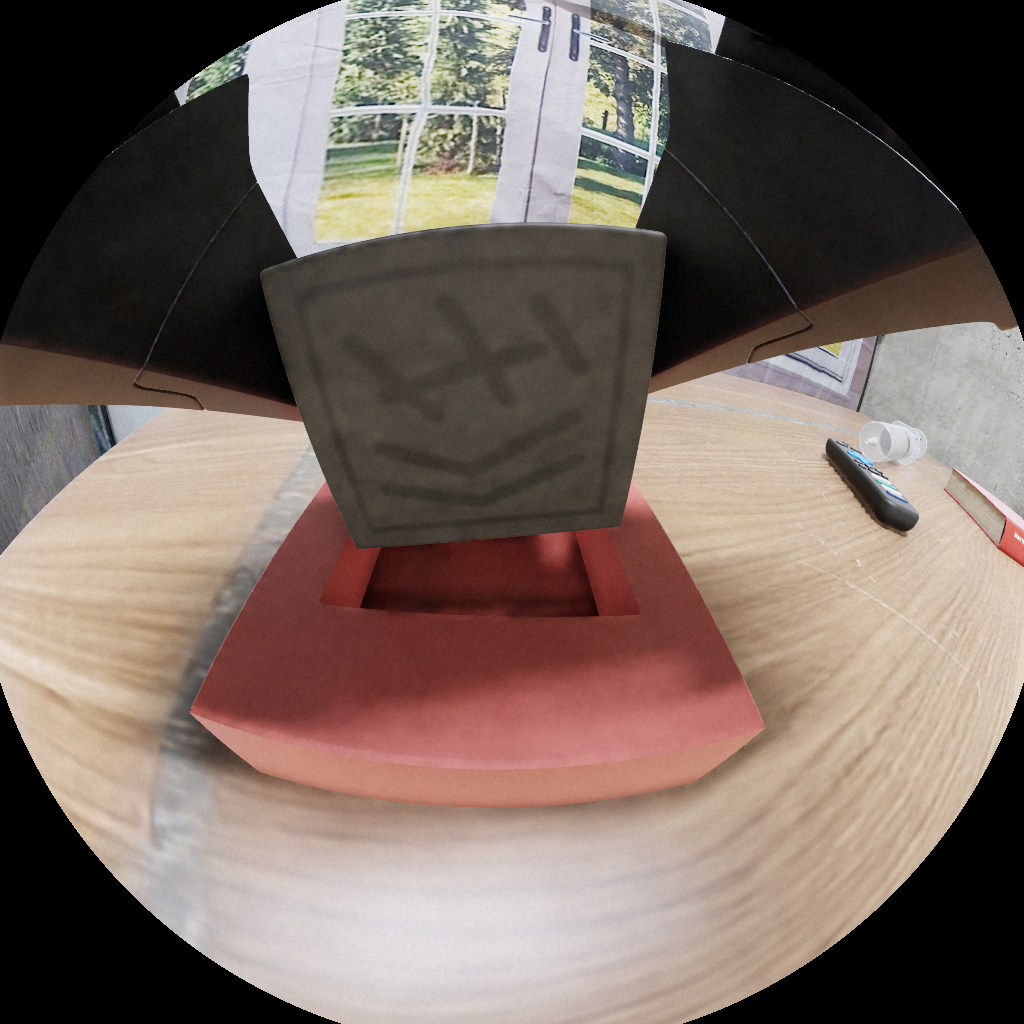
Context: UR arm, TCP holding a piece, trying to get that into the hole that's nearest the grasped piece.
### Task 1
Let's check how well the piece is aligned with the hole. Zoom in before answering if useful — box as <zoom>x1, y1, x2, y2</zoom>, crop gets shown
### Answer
<zoom>160, 230, 790, 860</zoom>
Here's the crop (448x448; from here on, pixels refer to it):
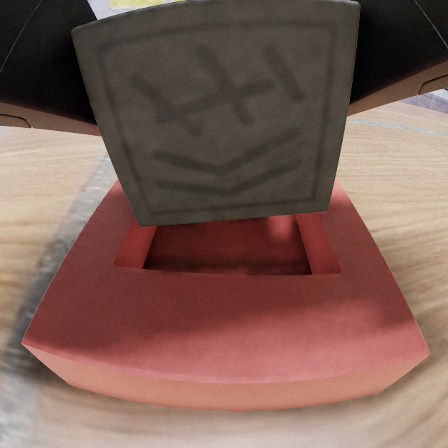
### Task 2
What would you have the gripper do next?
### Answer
Tilt the piece's top 7° right and 10° away from the camera, pivoting on its lower end. Roll it 3° clockwise, as seen from its top. Shift the piece 11.3 mm towards the camera. Then guide it straight in.
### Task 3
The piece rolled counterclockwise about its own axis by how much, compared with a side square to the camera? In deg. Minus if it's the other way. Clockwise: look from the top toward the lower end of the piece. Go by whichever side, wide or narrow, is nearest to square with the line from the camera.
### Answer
-2
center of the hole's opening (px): [229, 201]
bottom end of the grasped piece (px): [229, 160]
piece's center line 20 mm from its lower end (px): [224, 106]
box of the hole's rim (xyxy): [112, 159, 342, 273]
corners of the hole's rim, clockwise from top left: [165, 159], [297, 165], [342, 273], [112, 265]
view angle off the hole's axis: 56°
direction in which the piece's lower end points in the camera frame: [0.03, 0.73, 0.69]
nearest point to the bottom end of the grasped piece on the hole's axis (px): [230, 176]
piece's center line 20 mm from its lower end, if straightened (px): [232, 102]
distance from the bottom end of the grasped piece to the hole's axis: 11.3 mm
